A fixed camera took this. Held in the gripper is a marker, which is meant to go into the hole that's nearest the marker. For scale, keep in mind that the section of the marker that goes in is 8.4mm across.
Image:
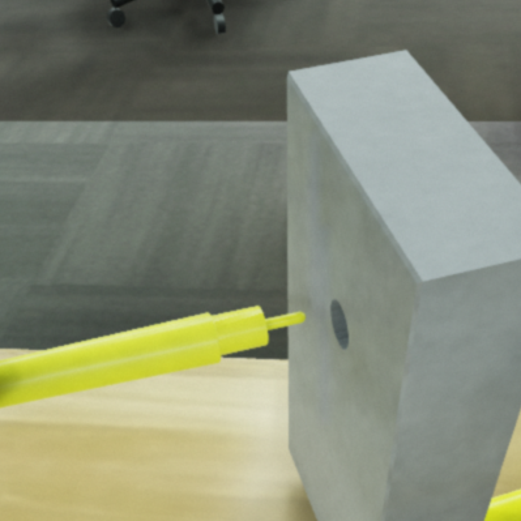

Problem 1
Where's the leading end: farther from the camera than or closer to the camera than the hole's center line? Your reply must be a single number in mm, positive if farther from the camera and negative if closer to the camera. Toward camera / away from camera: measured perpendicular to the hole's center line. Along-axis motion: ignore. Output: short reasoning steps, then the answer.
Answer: Leading end at [305, 316], hole at [339, 324]
Gap along the axis ≈ 4.7 mm
Pushed straight in, it lands at [325, 311]
Its miss has a component of 10.4 px farther from the camera
Scale that way ≈ 1.28 px/mm
Offset = 10.4 / 1.28 = 8.1 mm
Answer: 8.1
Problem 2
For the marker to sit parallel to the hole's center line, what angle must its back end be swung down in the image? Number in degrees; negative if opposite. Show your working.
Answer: Leading end at [305, 316]
50 mm back along its center line: [72, 366]
If it were straight, that would be at [73, 369]
The difference has a component of 3.1 px up in the image
At about 4.93 px/mm, that's 3.1 / 4.93 = 0.6 mm
Its back end leans asin(0.6 / 50) = 1° that way, so its leading end points down in the image
Answer: 1
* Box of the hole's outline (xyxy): [330, 299, 348, 349]
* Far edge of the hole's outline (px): [332, 325]
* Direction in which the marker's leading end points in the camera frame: [0.96, -0.22, 0.19]
